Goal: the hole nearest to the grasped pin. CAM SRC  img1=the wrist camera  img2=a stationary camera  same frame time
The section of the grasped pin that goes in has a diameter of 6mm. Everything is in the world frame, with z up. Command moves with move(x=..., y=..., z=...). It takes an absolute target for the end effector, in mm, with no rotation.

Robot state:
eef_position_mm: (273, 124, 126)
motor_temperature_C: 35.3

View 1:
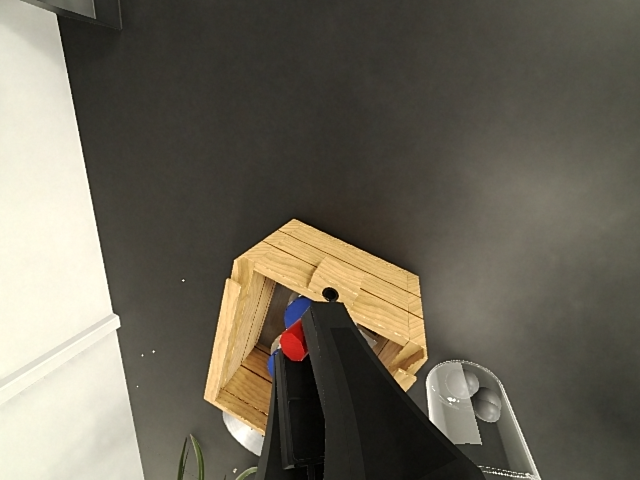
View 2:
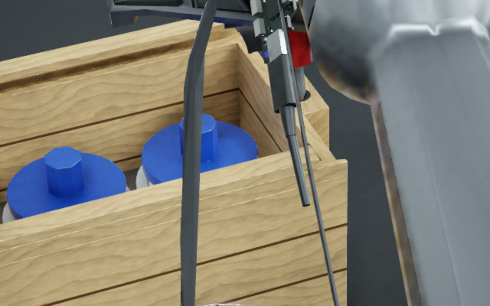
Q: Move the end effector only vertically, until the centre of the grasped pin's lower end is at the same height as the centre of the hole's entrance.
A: move(x=273, y=124, z=124)
